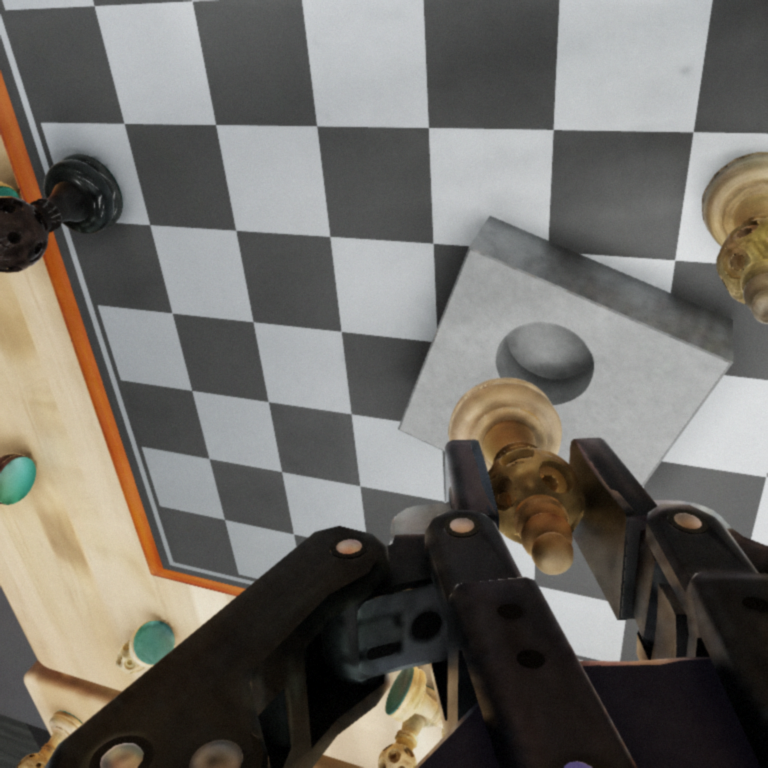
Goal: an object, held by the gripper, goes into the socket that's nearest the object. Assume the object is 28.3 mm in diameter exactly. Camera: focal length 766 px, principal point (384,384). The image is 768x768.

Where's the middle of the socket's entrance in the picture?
(543,364)

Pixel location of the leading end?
(501,426)

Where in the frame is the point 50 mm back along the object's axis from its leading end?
(533,518)

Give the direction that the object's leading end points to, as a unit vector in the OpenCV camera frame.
[0.02, -0.32, 0.95]

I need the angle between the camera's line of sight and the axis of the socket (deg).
33°

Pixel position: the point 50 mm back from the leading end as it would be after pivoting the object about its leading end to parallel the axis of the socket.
(448,561)

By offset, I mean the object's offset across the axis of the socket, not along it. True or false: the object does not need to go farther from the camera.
False

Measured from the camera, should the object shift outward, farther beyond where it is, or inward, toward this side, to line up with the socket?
Outward

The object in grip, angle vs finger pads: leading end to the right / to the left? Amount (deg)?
right, 1°

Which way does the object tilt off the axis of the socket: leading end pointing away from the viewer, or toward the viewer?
away

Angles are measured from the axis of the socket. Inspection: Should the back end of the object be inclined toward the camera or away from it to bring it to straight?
The back end should be inclined 20° away from the camera.

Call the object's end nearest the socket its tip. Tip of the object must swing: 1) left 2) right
2
